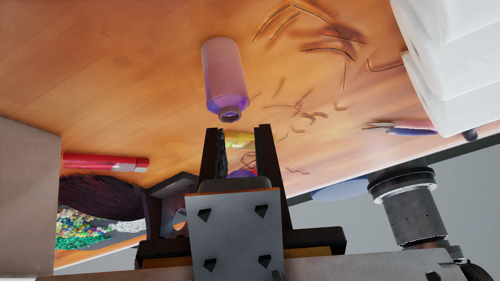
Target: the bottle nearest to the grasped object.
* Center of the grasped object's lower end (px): (241, 179)
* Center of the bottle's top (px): (230, 117)
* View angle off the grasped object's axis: 43°
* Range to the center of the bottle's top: 19.6 cm
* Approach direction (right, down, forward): [-0.15, -0.88, 0.45]
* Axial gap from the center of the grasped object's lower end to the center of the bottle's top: 36 mm
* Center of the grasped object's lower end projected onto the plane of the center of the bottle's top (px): (233, 123)

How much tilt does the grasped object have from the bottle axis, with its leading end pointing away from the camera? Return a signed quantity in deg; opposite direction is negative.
27

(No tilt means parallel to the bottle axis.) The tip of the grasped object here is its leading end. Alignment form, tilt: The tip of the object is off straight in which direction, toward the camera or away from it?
The tip is off straight by 27° away from the camera.

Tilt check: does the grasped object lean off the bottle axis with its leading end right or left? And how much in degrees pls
5° right

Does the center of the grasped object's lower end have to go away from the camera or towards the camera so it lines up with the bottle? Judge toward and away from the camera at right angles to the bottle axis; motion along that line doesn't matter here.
Towards

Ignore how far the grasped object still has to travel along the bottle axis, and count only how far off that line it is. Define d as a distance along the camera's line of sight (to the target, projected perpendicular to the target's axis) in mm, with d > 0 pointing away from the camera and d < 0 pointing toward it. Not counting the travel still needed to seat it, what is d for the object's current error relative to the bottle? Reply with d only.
8
